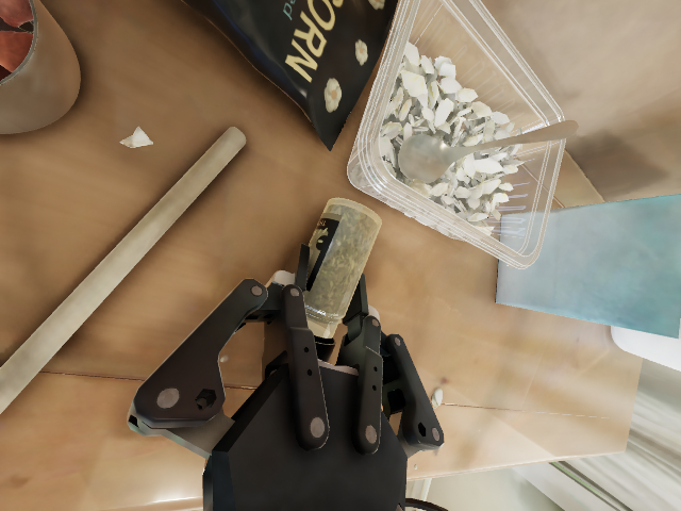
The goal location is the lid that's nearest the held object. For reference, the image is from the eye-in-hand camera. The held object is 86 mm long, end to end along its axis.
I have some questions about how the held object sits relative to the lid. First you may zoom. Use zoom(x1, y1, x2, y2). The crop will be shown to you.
zoom(220, 200, 420, 400)
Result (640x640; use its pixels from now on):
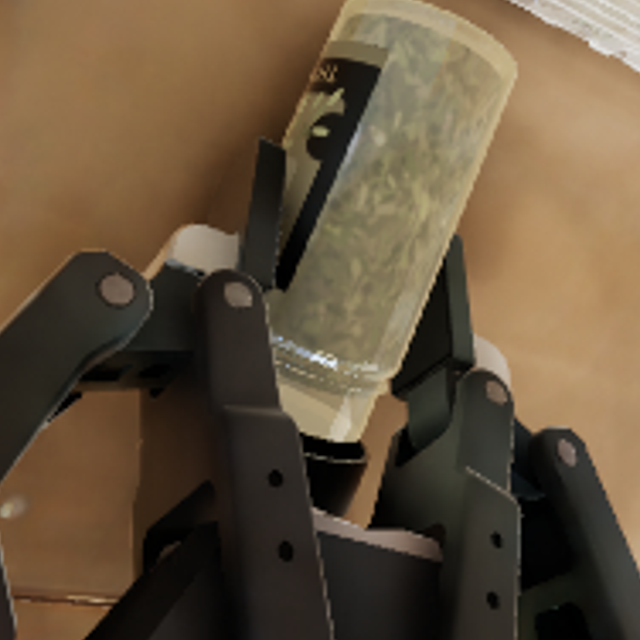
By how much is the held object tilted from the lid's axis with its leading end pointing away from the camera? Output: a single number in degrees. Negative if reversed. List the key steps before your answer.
If it were straight, the held object would be seen about 79° from end-on
It's seen about 78° from end-on
Its tail end leans 79 - 78 = 1° nearer to the camera, so its leading end points further from the camera
So: 1
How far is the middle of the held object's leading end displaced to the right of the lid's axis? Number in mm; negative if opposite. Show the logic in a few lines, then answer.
Leading end at (278, 400), lid at (269, 414)
Gap along the axis ≈ 2.5 mm
Pushed straight in, it lands at (273, 412)
Its miss has a component of 2.7 px to the right
Scale that way ≈ 4.8 px/mm
Offset = 2.7 / 4.8 = 0.6 mm
So: 0.6
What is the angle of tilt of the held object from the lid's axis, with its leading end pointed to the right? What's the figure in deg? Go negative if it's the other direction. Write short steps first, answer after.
Leading end at (278, 400)
50 mm back along its center line: (370, 183)
If it were straight, that would be at (366, 182)
The difference has a component of 3.6 px to the right
At about 4.55 px/mm, that's 3.6 / 4.55 = 0.8 mm
Its tail end leans asin(0.8 / 50) = 1° that way, so its leading end points to the left
So: -1
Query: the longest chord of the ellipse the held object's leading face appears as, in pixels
180 px
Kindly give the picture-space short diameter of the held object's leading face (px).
39 px
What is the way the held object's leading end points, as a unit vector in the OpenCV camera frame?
[-0.38, 0.92, -0.12]
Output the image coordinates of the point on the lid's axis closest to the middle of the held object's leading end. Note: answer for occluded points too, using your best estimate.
(274, 402)
